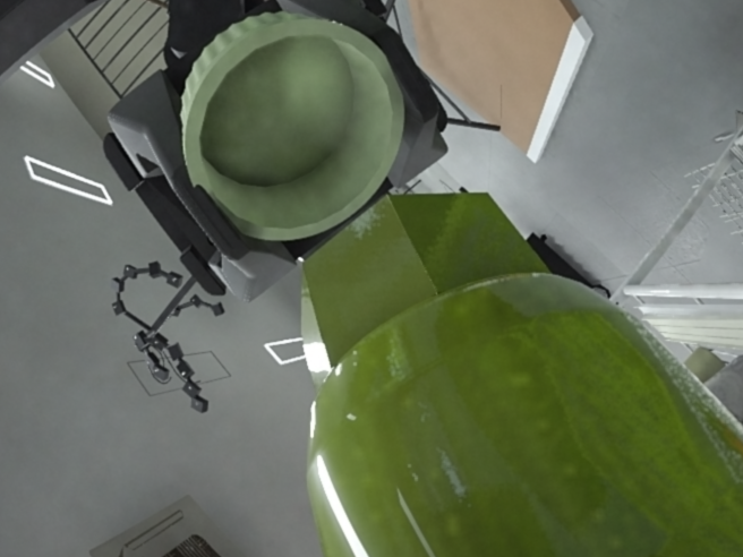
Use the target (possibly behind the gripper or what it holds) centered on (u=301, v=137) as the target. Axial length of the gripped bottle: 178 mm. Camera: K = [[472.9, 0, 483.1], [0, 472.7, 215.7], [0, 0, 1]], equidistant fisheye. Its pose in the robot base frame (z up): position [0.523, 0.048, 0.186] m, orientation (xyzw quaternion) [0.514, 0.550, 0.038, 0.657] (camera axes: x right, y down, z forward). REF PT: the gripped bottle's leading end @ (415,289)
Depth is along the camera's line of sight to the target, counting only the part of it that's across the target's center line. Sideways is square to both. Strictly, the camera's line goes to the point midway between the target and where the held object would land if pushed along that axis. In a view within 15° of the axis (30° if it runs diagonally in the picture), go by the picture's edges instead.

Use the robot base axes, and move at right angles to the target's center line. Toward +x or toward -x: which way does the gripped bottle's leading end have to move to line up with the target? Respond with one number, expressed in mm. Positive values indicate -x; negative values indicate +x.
9

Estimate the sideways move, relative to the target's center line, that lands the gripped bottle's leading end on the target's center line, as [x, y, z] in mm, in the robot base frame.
[-9.0, 0.0, -2.9]

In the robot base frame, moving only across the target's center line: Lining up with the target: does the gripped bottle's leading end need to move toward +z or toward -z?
-z

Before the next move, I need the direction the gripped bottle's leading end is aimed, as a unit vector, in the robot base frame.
[0.06, -0.98, -0.21]

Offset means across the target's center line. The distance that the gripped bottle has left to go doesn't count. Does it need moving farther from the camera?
No.

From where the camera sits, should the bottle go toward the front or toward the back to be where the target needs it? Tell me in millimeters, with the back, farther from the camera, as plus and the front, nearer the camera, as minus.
-9 mm

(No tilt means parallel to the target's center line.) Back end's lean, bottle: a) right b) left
b

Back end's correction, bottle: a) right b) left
a
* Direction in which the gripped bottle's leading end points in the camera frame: [-0.43, -0.58, 0.69]
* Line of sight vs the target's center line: 28 deg
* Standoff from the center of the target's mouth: 26 mm
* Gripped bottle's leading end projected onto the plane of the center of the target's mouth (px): (326,188)
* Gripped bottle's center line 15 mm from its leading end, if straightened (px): (504,381)
